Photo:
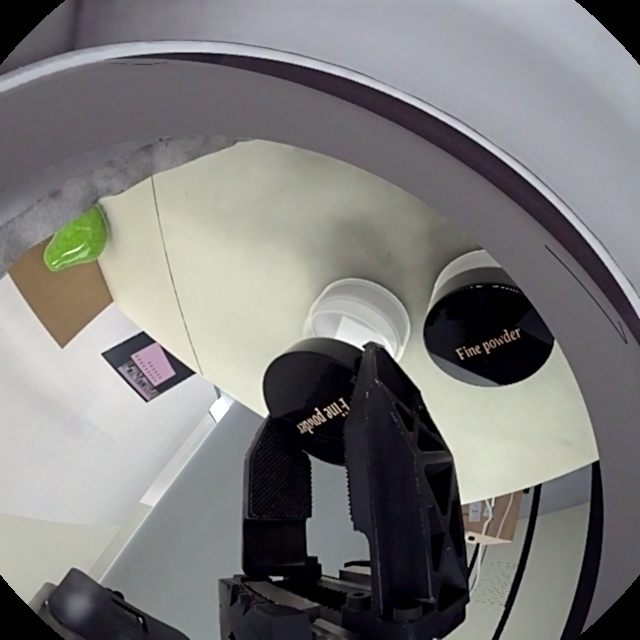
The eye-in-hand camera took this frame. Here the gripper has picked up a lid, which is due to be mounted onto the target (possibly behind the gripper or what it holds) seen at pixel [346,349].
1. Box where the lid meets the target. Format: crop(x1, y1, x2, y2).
crop(200, 230, 510, 540)
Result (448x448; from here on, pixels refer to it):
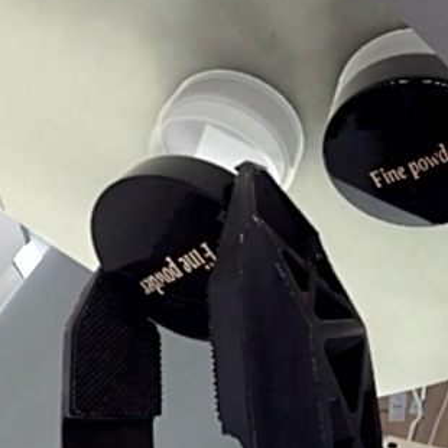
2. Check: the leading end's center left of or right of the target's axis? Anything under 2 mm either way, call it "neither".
Right
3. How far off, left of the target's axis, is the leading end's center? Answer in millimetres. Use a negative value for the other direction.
-6.4
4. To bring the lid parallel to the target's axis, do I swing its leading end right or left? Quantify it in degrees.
Left, 7 degrees
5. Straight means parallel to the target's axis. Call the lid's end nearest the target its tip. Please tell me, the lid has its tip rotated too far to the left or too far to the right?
Too far to the right.
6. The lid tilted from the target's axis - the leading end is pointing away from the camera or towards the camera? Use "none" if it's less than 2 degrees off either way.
Away
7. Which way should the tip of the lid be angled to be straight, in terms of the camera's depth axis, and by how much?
Toward the camera, 16°
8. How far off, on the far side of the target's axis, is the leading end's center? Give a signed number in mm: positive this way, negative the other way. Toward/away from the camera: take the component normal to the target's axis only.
-13.5
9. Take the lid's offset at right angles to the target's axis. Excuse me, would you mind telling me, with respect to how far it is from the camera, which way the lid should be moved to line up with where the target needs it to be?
Farther from the camera
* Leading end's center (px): (196, 244)
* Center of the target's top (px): (211, 172)
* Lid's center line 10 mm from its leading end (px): (177, 268)
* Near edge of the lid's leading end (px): (241, 176)
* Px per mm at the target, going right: 3.0
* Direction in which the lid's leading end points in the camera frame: [0.48, -0.37, 0.79]
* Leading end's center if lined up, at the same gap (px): (165, 251)
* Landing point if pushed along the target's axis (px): (241, 158)
